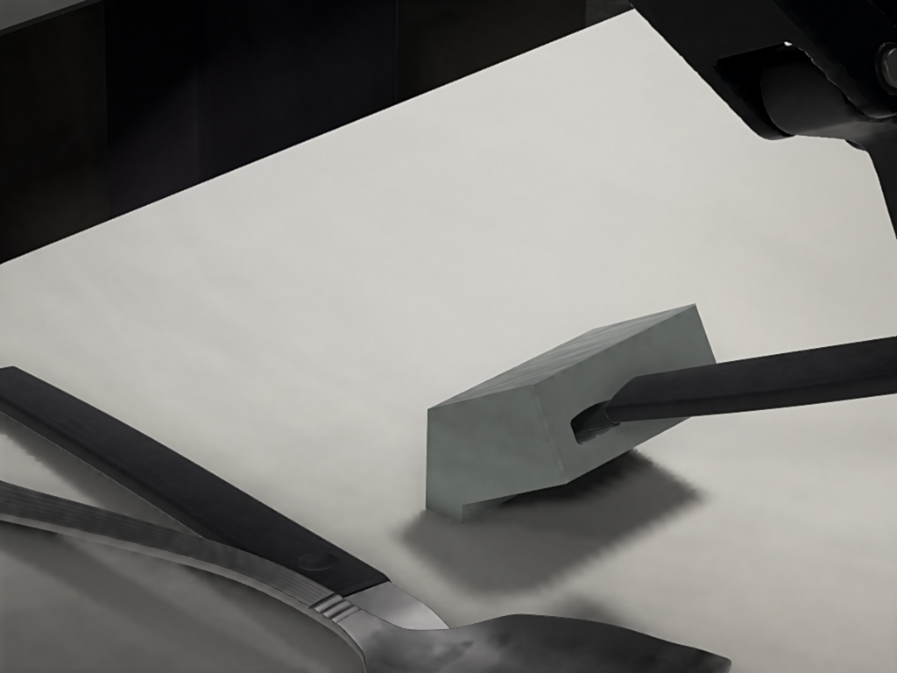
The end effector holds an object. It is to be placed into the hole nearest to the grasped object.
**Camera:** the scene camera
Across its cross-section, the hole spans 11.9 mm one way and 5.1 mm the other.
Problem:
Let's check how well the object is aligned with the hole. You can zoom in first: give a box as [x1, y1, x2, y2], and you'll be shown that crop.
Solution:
[480, 190, 800, 510]
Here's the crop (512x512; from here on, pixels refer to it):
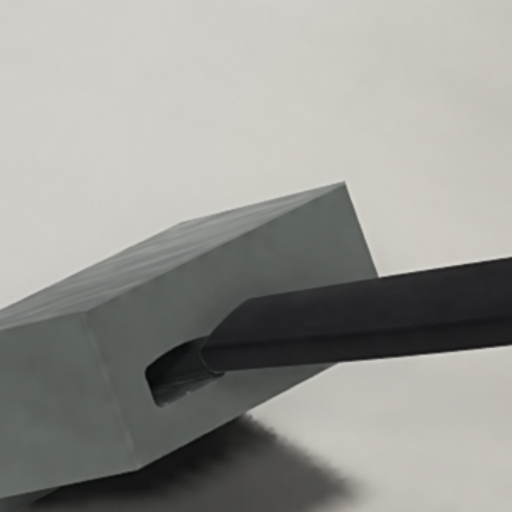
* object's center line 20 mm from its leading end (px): (359, 317)
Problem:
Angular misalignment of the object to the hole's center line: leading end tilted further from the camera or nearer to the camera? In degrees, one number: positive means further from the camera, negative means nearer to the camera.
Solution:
3
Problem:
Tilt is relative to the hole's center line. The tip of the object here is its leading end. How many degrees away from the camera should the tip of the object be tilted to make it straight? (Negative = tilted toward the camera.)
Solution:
-3°
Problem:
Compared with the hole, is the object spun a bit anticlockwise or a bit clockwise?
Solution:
anticlockwise
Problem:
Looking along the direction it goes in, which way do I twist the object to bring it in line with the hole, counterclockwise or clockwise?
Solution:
Twist it 16° clockwise.
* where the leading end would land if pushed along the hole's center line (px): (160, 349)
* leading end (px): (222, 335)
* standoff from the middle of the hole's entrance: 9.2 mm
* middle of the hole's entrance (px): (184, 368)
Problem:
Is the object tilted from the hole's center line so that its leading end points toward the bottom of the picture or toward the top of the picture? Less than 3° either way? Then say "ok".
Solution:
up
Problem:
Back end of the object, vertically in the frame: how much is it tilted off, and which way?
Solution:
4°, down
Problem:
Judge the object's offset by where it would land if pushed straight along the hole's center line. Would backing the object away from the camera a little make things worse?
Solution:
No
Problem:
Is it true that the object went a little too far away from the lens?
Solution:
No
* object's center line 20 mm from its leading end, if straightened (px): (363, 303)
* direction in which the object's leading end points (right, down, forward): [-0.65, 0.10, 0.76]
